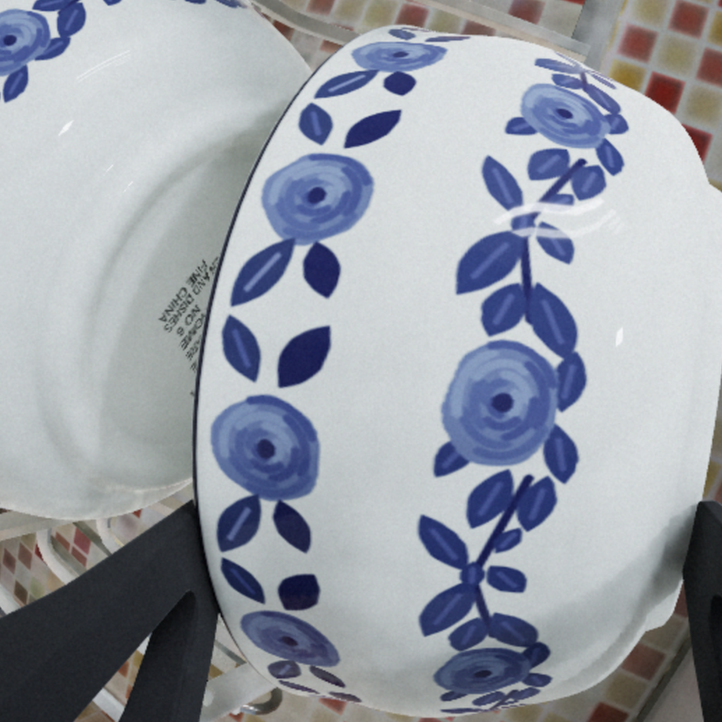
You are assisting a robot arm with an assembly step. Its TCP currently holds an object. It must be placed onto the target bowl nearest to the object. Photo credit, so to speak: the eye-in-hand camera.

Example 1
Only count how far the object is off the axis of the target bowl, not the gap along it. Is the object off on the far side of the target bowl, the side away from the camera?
Yes

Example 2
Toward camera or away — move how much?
26.9 mm toward the camera.

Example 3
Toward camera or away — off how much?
26.9 mm away from the camera.

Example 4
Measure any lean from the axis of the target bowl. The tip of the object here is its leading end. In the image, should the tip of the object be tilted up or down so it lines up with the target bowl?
up
